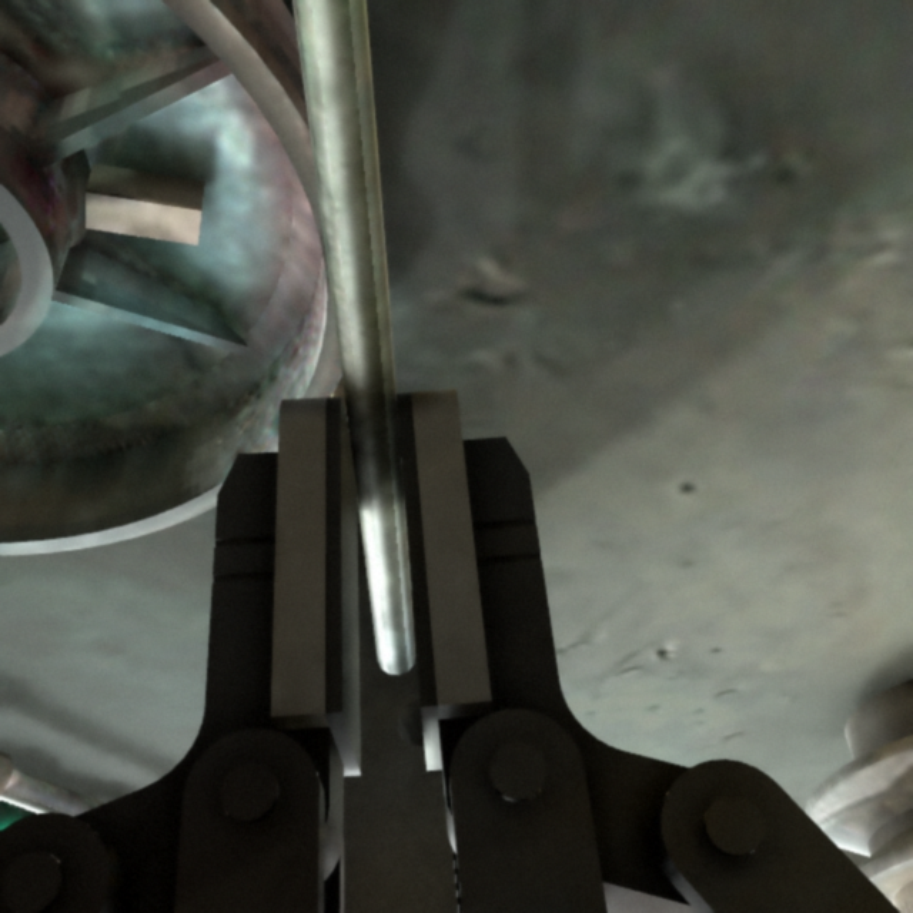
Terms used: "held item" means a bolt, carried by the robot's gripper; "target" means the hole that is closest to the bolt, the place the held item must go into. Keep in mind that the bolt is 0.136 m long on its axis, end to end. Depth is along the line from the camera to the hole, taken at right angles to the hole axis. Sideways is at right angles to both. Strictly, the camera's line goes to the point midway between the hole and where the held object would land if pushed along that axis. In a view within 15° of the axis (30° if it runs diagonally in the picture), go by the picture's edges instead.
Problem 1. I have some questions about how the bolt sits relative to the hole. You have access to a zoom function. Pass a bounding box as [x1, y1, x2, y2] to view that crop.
[300, 580, 530, 810]
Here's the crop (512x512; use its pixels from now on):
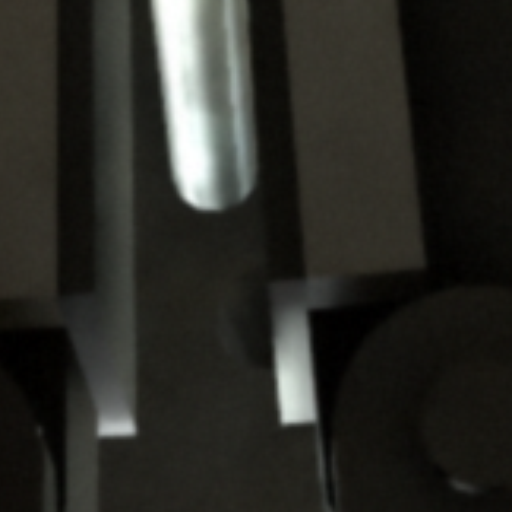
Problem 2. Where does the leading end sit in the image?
[215, 173]
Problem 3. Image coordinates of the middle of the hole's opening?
[271, 314]
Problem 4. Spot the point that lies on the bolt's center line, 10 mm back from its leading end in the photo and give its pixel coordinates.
[207, 97]
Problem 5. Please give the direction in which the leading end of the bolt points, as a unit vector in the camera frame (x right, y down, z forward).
[0.01, 0.64, 0.77]
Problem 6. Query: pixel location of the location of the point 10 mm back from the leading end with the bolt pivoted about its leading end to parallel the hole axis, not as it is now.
[184, 102]
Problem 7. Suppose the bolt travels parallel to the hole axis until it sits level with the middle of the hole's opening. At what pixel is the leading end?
[269, 295]
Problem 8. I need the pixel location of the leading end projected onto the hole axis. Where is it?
[217, 193]
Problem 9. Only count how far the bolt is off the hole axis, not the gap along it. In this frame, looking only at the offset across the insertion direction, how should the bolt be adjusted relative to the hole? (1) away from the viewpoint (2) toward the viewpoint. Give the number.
2
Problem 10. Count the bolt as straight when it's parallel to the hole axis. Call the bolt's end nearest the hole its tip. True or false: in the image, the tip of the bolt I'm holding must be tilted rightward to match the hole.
True
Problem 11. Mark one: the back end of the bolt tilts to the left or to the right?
right
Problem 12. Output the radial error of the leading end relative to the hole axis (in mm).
1.6
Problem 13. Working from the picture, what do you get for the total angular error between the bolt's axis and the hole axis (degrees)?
9
